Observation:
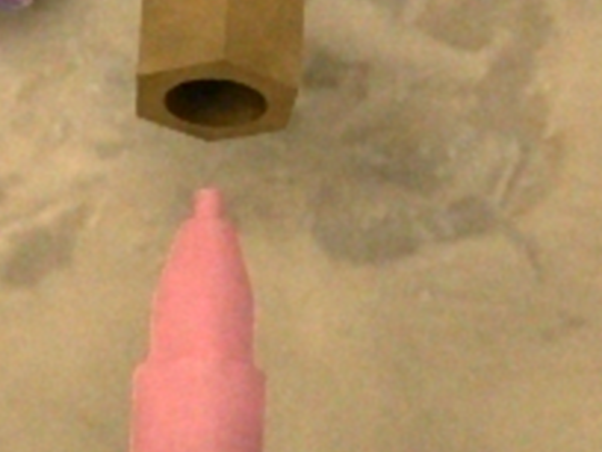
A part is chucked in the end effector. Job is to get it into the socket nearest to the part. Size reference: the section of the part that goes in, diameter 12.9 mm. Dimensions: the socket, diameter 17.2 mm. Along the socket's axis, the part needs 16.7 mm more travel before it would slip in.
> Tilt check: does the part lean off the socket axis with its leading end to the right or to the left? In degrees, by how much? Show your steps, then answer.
Leading end at x=210, y=189
30 mm back along its center line: x=201, y=370
If it were straight, that would be at x=199, y=375
The difference has a component of 1.2 px to the right
At about 6.58 px/mm, that's 1.2 / 6.58 = 0.2 mm
Its rear end leans asin(0.2 / 30) = 0° that way
Final answer: 0°
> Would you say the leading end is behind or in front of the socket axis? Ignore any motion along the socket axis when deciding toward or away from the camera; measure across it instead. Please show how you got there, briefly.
Leading end at x=210, y=189, socket at x=215, y=104
Gap along the axis ≈ 16.7 mm
Pushed straight in, it lands at x=215, y=90
Its miss has a component of 14.2 px toward the viewer
Scale that way ≈ 2.92 px/mm
Offset = 14.2 / 2.92 = 4.9 mm
Final answer: In front
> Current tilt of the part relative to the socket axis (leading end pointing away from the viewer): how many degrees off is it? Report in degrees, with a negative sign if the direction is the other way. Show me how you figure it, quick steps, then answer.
Leading end at x=210, y=189
30 mm back along its center line: x=201, y=370
If it were straight, that would be at x=199, y=375
The difference has a component of 3.8 px toward the viewer
At about 1.34 px/mm, that's 3.8 / 1.34 = 2.8 mm
Its rear end leans asin(2.8 / 30) = 5° that way, so its leading end points away from the viewer
Final answer: 5
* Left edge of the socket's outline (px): x=163, y=101
